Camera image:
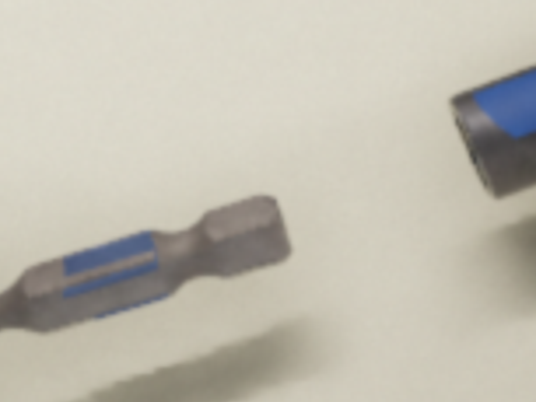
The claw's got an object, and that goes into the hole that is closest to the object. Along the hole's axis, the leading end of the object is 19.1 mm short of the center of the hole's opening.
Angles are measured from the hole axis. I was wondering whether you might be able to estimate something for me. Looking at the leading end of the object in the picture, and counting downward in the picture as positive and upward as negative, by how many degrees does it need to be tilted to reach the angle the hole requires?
-3°
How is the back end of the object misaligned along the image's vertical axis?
Tilted up
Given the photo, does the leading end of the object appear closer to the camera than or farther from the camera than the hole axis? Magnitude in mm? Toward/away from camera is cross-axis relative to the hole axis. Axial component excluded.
Can't tell exactly from this view: somewhere between 11 mm closer and 11 mm farther. I'd look again from closer, or from another side.
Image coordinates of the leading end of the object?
(284, 224)
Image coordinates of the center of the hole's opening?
(470, 149)
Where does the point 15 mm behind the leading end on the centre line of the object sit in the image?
(137, 269)
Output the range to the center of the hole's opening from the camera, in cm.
11.4 cm
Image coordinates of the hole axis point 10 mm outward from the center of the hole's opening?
(370, 186)
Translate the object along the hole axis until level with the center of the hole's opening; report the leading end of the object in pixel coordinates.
(472, 155)
